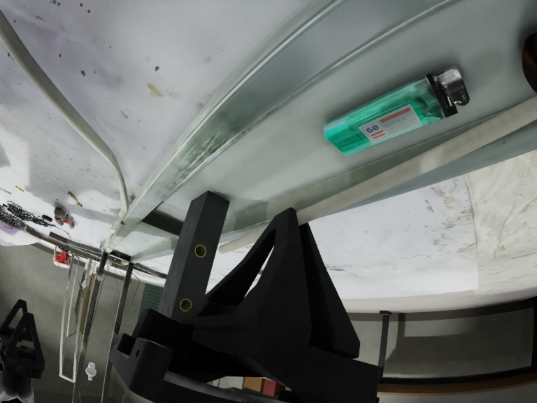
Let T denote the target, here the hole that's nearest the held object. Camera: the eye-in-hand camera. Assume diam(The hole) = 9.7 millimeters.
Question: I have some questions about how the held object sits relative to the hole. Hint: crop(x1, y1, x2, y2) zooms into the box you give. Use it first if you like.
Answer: crop(160, 200, 260, 300)
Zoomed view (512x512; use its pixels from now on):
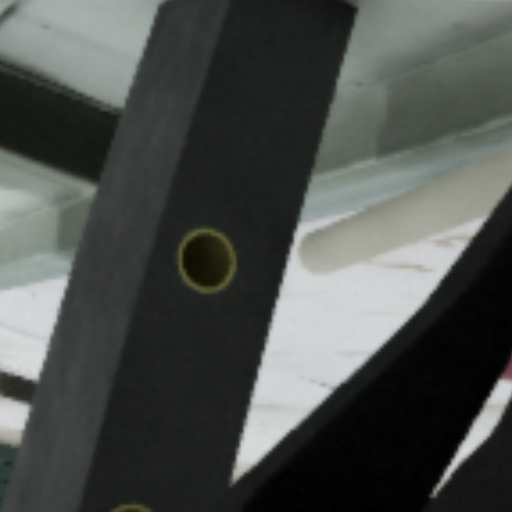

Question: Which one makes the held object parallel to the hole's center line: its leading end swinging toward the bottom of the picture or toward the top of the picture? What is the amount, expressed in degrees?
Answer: up, 6 degrees

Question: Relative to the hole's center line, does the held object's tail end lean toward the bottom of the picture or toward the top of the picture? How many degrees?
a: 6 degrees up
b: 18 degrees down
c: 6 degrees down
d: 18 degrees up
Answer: a

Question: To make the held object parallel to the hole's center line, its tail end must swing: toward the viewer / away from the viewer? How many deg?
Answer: away, 2 degrees

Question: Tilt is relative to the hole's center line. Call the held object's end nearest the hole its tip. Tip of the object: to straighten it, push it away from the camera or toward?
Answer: Toward

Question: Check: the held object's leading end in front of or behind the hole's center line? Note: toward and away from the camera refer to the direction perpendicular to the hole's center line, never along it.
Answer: behind

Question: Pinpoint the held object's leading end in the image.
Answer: [316, 254]

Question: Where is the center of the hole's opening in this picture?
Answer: [206, 260]

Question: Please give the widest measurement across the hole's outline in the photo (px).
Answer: 56 px

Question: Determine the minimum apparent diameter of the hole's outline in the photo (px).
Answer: 48 px

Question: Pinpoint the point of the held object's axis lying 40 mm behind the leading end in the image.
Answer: [452, 199]

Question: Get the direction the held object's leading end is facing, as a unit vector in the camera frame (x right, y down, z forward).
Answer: [-0.60, 0.33, 0.73]

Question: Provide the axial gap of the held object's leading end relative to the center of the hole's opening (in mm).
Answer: 29.7 mm

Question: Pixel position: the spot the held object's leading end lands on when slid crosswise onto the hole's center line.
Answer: [286, 245]

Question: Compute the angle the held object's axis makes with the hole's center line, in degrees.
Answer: 6 degrees
